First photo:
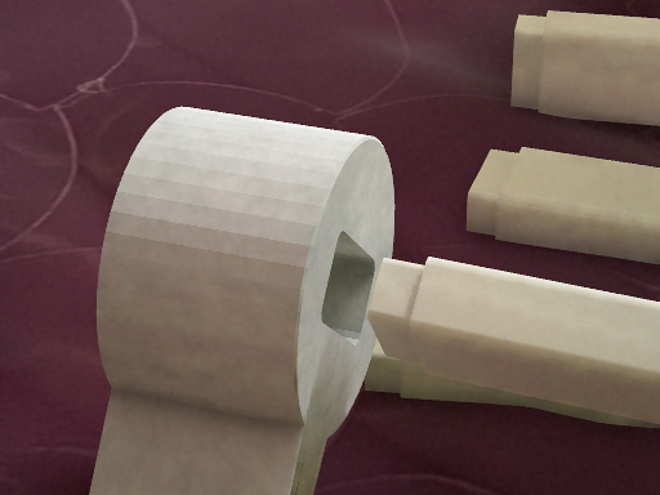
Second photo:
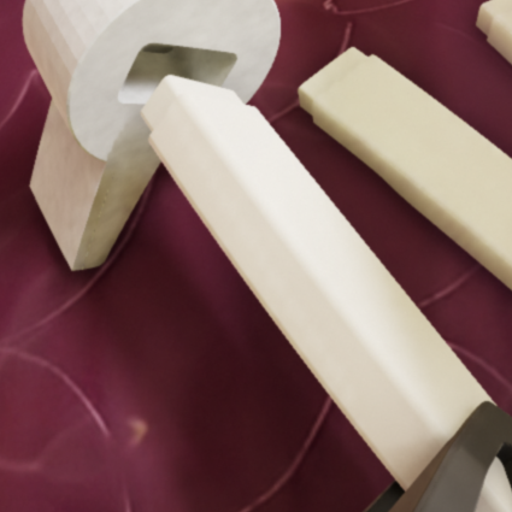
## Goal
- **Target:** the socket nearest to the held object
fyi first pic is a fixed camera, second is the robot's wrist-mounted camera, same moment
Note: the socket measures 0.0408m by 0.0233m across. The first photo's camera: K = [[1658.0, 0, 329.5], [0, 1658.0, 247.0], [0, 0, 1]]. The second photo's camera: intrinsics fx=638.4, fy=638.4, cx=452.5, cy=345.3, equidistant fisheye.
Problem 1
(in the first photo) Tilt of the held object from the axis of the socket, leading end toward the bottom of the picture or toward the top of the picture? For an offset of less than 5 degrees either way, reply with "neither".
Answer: neither
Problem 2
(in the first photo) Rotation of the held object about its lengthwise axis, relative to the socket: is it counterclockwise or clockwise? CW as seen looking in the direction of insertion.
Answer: Clockwise
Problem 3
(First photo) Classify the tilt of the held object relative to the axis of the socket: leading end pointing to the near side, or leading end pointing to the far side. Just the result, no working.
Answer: Near side
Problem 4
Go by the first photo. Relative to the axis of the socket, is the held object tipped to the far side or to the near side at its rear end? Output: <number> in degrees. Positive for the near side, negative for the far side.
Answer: -2
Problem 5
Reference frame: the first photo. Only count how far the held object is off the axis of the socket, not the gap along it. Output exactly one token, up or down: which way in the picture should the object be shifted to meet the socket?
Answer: up
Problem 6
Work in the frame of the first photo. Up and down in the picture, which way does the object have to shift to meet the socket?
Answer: Up
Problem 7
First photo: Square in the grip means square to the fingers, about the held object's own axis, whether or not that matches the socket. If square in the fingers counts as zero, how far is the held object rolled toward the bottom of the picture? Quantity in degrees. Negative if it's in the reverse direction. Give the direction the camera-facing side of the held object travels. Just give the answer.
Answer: -9
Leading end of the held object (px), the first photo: [385, 308]
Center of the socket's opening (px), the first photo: [349, 289]
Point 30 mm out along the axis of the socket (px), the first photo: [463, 311]
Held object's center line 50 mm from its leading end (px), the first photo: [581, 349]
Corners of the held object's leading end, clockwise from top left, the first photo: [383, 254], [402, 300], [386, 358], [366, 316]
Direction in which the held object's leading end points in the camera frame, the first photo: [-0.95, -0.19, 0.26]
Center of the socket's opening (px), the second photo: [179, 76]
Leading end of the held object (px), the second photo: [189, 102]
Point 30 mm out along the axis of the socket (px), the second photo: [221, 134]
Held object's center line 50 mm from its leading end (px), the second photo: [270, 211]
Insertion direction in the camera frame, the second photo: [-0.62, -0.77, 0.13]
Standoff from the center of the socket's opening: 10.2 mm
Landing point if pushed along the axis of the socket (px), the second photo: [175, 83]
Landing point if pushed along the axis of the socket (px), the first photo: [347, 301]
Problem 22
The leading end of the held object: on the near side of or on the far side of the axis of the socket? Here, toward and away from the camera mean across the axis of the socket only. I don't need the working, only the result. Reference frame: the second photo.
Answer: Far side
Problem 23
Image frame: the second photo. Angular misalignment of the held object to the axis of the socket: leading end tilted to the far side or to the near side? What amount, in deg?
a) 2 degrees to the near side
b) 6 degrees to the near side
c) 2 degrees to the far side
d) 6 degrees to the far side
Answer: a
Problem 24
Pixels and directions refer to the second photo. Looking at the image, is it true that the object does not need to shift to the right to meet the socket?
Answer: No
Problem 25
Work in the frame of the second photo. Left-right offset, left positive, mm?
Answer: 2.3 mm
